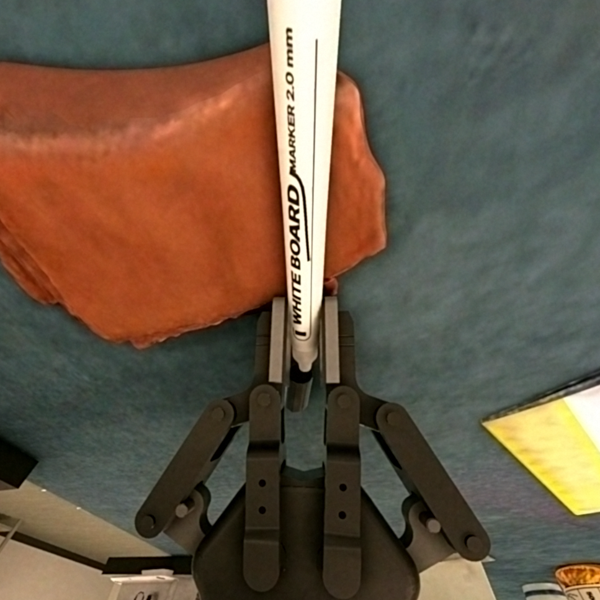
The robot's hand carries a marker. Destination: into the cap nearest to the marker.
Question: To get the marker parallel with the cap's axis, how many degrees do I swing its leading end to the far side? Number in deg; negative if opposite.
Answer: -2
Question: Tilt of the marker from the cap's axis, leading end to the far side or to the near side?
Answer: far side
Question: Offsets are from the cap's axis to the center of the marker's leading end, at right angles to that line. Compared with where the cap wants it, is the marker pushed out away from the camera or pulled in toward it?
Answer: Pulled in
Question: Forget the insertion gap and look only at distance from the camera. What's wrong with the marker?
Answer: Too close to the camera.
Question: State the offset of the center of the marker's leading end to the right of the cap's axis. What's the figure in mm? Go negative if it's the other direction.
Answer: +2.9
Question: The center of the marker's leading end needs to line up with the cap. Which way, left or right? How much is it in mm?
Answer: left, 2.9 mm
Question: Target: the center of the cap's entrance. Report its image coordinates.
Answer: x=299, y=373
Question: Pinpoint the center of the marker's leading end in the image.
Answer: x=305, y=373
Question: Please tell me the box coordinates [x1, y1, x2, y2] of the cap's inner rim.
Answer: [288, 365, 311, 382]
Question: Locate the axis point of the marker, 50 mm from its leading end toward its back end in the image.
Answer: x=304, y=302
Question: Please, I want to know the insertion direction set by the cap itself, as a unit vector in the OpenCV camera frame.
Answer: [-0.05, 0.65, 0.76]
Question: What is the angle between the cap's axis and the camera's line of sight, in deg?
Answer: 39 degrees
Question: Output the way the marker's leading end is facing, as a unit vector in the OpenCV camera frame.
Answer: [0.06, 0.64, 0.77]
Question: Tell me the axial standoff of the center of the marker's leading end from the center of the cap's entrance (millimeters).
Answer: 3.5 mm
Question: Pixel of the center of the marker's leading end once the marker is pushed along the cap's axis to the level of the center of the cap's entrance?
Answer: x=304, y=377
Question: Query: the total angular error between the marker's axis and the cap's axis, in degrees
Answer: 6 degrees
